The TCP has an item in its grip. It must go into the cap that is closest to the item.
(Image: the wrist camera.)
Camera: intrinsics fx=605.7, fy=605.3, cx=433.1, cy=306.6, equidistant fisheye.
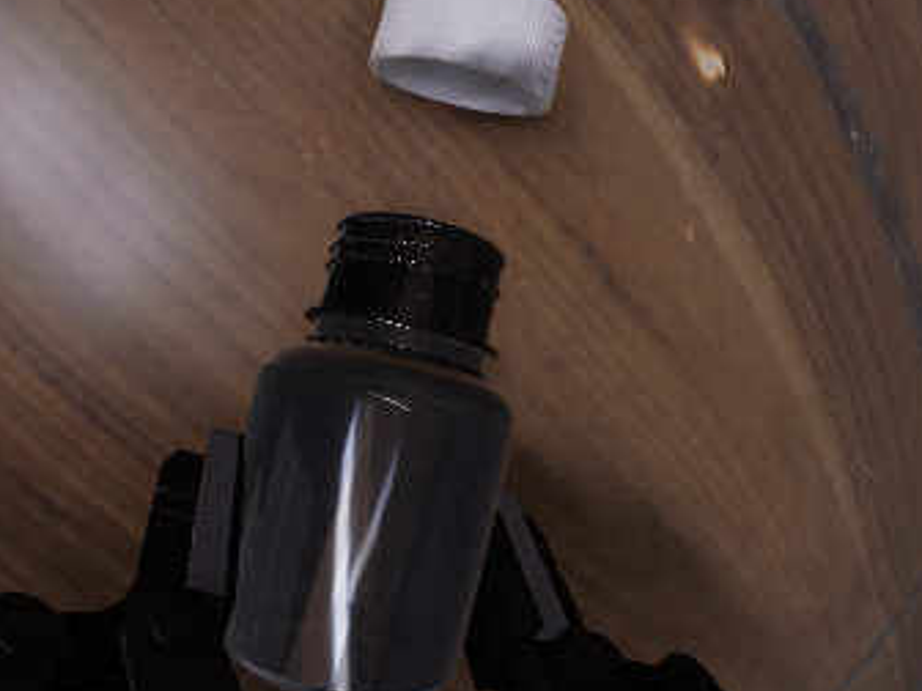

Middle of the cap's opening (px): (459,87)
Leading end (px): (421,243)
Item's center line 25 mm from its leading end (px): (392,373)
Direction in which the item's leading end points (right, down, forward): [0.21, -0.96, 0.19]
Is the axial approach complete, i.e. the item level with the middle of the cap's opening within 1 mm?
No
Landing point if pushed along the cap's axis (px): (460,82)
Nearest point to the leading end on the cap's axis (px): (421,242)
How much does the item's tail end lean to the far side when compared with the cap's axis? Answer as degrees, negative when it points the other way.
-18
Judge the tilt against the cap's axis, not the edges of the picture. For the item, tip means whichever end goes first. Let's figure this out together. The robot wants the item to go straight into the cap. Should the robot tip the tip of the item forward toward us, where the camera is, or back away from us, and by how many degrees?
Forward toward us, 18 degrees.
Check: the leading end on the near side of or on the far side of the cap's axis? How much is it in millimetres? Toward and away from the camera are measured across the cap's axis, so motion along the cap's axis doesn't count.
Can't tell exactly from this view: somewhere between 12 mm to the near side and 1 mm to the near side. A closer look or another angle would help.
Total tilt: 18 degrees
